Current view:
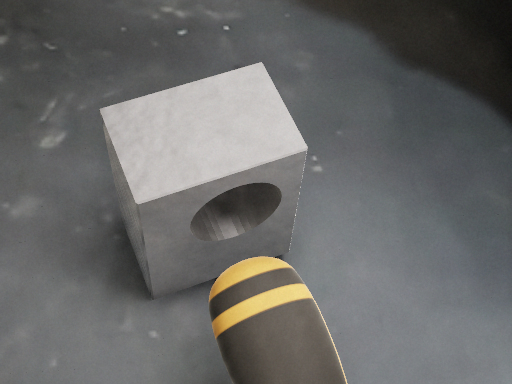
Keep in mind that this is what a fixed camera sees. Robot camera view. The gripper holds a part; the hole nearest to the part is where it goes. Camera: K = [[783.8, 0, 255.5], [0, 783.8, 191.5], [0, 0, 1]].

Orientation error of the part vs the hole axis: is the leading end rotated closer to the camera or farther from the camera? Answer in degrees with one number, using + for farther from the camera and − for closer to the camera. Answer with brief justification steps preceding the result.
If it were straight, the part would be seen about 66° from end-on
It's seen about 75° from end-on
Its rear end leans 75 - 66 = 9° farther from the camera, so its leading end points closer to the camera
Answer: -9
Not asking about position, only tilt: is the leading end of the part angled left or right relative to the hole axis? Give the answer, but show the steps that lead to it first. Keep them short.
Leading end at (242, 263)
30 mm back along its center line: (278, 354)
If it were straight, that would be at (280, 350)
The difference has a component of 3.9 px left
At about 3.42 px/mm, that's 3.9 / 3.42 = 1.1 mm
Its rear end leans asin(1.1 / 30) = 2° that way, so its leading end points right
Answer: right
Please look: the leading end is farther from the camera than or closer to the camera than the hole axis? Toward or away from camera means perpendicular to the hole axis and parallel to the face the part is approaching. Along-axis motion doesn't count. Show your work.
Leading end at (242, 263), hole at (236, 212)
Gap along the axis ≈ 25.8 mm
Pushed straight in, it lands at (212, 196)
Its miss has a component of 24.8 px closer to the camera
Scale that way ≈ 1.41 px/mm
Offset = 24.8 / 1.41 = 17.6 mm
Answer: closer
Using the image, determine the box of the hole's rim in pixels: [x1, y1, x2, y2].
[190, 182, 281, 240]
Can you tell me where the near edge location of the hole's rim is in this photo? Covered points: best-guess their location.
(226, 190)
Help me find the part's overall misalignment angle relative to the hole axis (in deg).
9
